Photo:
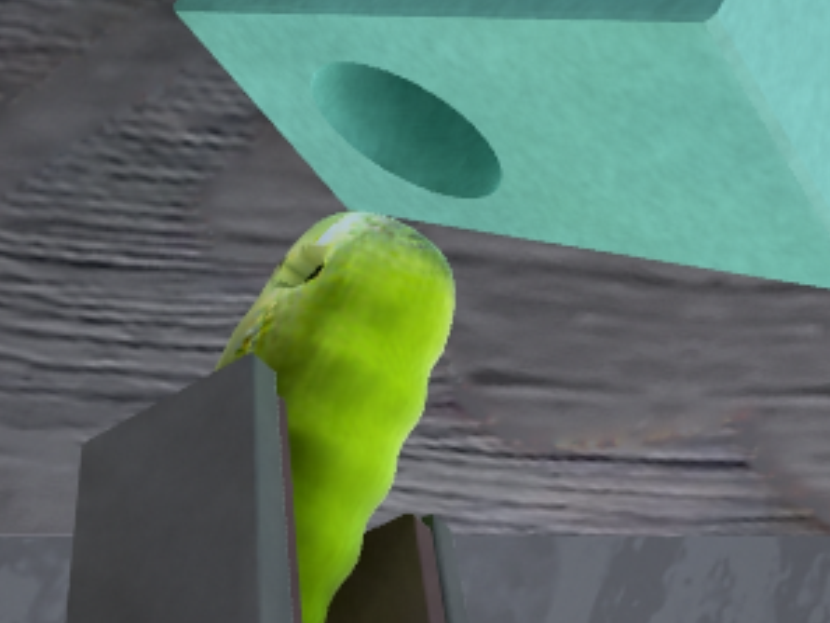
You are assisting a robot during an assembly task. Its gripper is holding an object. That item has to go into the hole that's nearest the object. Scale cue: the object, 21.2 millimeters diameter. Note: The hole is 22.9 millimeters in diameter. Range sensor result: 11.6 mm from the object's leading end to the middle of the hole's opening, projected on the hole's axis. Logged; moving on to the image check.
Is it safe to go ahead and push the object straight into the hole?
Not yet. Swing the object's rear end 4.9 degrees left, pivoting on its leading end. Move the object 5.0 mm left and 3.4 mm to the far side. Then guide it straight in.
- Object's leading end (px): (396, 234)
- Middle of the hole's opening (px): (404, 132)
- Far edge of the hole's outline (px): (383, 168)
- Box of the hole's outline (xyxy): [311, 61, 501, 197]
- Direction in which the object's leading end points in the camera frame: [0.46, -0.85, 0.25]
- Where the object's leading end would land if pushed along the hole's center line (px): (452, 145)
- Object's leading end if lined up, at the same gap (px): (349, 219)
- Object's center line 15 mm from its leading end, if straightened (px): (322, 354)
